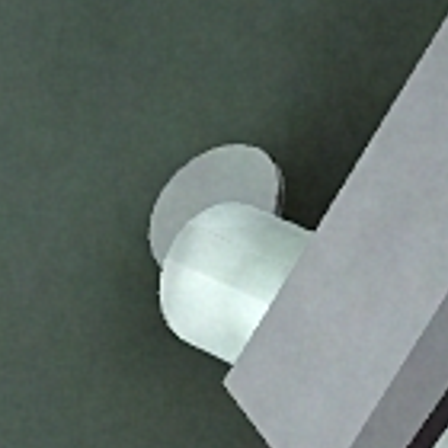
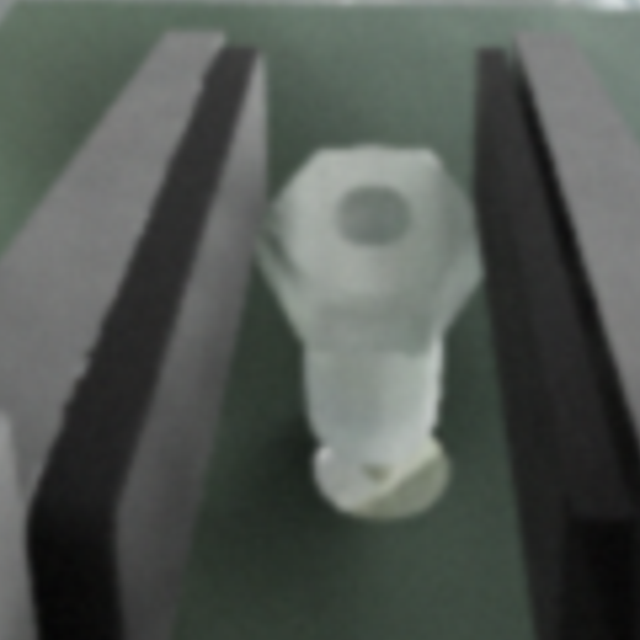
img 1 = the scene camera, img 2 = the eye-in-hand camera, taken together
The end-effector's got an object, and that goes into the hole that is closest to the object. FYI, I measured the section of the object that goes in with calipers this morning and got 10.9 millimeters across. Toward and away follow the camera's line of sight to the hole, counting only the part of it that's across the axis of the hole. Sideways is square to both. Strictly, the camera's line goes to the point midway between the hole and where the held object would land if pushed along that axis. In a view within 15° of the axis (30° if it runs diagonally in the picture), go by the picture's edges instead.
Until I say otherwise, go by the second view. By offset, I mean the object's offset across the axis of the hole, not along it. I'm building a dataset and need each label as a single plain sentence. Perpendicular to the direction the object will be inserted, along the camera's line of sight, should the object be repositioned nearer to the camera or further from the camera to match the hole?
It should be repositioned nearer to the camera.
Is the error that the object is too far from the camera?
Yes
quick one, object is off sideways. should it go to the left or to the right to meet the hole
to the right
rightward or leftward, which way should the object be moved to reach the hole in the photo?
rightward
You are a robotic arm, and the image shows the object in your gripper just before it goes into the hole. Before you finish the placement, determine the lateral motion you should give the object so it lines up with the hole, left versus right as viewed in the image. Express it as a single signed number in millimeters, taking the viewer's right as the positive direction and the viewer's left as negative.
+0.8 mm
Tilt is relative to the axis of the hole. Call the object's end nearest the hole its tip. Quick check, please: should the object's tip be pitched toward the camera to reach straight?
Yes
